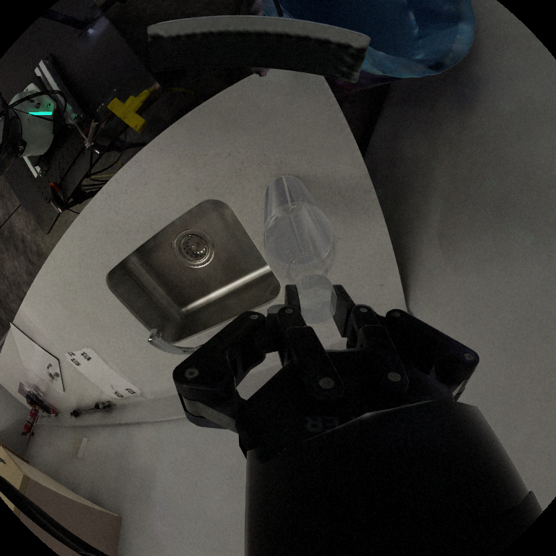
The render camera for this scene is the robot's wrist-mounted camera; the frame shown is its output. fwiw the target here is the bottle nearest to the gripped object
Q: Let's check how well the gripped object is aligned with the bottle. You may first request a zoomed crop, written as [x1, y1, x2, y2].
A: [270, 220, 370, 320]
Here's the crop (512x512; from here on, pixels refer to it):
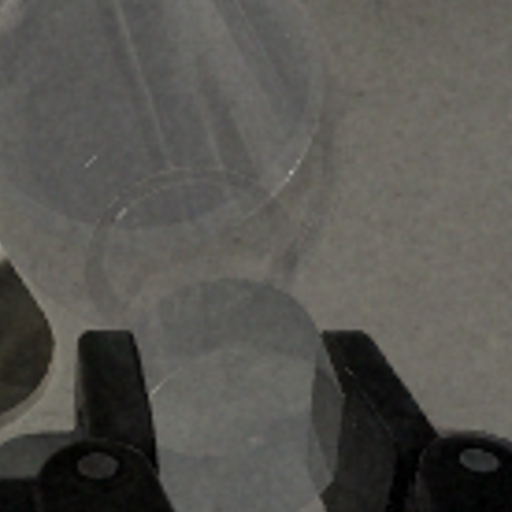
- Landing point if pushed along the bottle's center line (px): (198, 287)
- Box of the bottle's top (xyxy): [85, 172, 299, 357]
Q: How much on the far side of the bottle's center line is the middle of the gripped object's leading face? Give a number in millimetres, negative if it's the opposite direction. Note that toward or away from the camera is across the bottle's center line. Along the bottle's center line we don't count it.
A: 3.5
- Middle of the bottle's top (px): (193, 269)
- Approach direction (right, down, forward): [-0.04, -0.54, 0.84]
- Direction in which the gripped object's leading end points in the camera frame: [-0.01, -0.49, 0.87]
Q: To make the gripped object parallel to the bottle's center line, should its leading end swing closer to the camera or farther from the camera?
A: Closer
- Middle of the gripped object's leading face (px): (220, 371)
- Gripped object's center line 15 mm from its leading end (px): (236, 434)
